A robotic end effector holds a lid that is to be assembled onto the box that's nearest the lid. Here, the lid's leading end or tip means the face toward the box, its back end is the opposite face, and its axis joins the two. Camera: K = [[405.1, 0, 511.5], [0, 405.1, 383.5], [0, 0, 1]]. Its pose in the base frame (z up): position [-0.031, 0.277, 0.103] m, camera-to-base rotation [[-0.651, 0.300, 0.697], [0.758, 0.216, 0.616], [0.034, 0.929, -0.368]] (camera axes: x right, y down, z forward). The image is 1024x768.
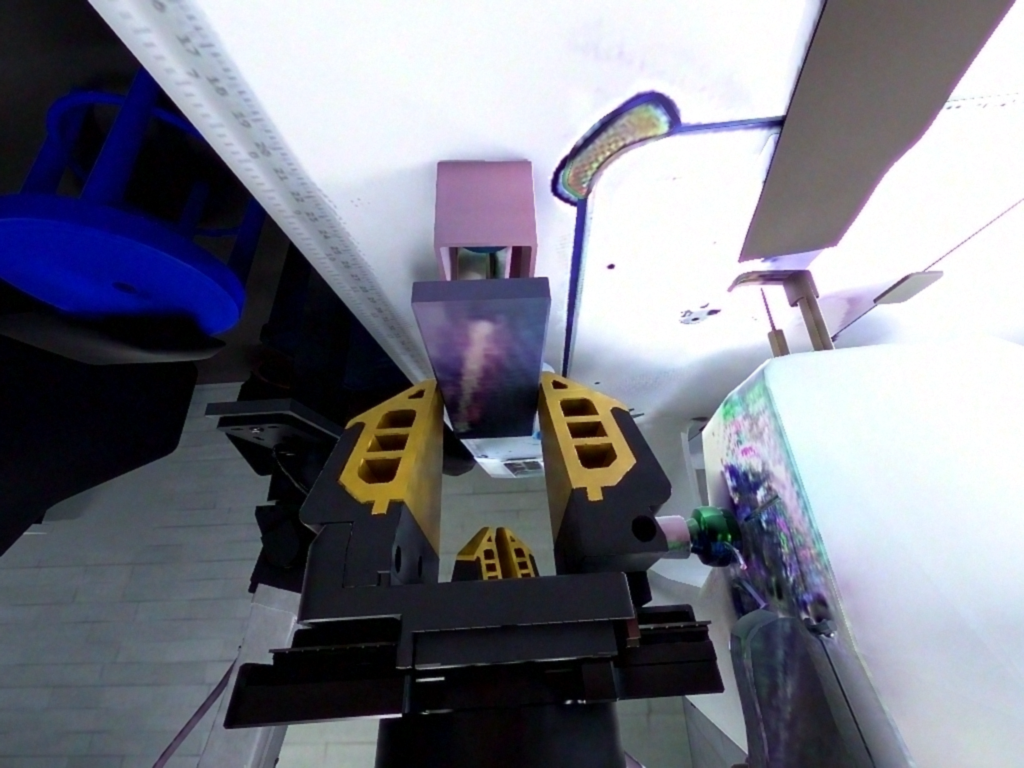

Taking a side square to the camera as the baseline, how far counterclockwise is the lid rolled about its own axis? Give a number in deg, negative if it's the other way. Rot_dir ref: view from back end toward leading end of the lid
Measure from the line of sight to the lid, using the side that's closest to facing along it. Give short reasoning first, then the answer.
Across its leading end, its midline runs from [440, 373] to [538, 369]
Square to the camera, that would run from [440, 372] to [538, 370]
So it's rolled about 2° counterclockwise
Answer: +2
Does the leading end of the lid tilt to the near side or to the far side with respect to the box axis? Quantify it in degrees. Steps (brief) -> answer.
Leading end at [489, 371]
10 mm back along its center line: [490, 395]
If it were straight, that would be at [489, 396]
The difference has a component of 1.1 px to the near side
At about 0.94 px/mm, that's 1.1 / 0.94 = 1.2 mm
Its back end leans asin(1.2 / 10) = 7° that way, so its leading end points to the far side
Answer: Far side, 7°
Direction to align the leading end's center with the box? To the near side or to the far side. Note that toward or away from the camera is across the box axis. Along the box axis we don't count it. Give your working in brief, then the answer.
Leading end at [489, 371], box at [489, 319]
Gap along the axis ≈ 28.3 mm
Pushed straight on, it lands at [488, 306]
Its miss has a component of 13.3 px to the near side
Scale that way ≈ 1.3 px/mm
Offset = 13.3 / 1.3 = 10.2 mm
Answer: Far side
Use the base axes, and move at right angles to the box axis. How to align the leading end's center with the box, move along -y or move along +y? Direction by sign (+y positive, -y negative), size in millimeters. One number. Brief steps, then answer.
Move right ≈ 0.4 mm, along [-0.62, 0.79, 0.00]
Move to the far side ≈ 10.2 mm, along [0.79, 0.62, 0.00]
y: 0.4 × 0.79 + 10.2 × 0.62 = 6.6 mm
Answer: +6.6
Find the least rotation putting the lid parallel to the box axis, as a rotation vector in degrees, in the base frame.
[-4, 6, 0]
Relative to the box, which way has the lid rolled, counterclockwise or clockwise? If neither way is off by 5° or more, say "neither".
neither
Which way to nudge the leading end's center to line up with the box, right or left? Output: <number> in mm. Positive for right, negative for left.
+0.4
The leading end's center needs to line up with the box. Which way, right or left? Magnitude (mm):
Right, 0.4 mm
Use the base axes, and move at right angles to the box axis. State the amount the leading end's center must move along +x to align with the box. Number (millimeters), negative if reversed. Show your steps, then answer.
Move right ≈ 0.4 mm, along [-0.62, 0.79, 0.00]
Move to the far side ≈ 10.2 mm, along [0.79, 0.62, 0.00]
x: 0.4 × -0.62 + 10.2 × 0.79 = 7.8 mm
Answer: +7.8
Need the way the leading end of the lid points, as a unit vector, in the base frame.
[0.10, 0.06, -0.99]
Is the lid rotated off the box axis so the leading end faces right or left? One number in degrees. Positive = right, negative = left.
-1
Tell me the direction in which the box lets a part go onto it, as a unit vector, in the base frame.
[0.00, 0.00, -1.00]
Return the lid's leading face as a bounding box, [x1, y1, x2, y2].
[411, 276, 549, 424]
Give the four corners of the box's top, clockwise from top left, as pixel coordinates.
[433, 243], [536, 242], [523, 364], [461, 365]
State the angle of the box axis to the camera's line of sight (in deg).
59°
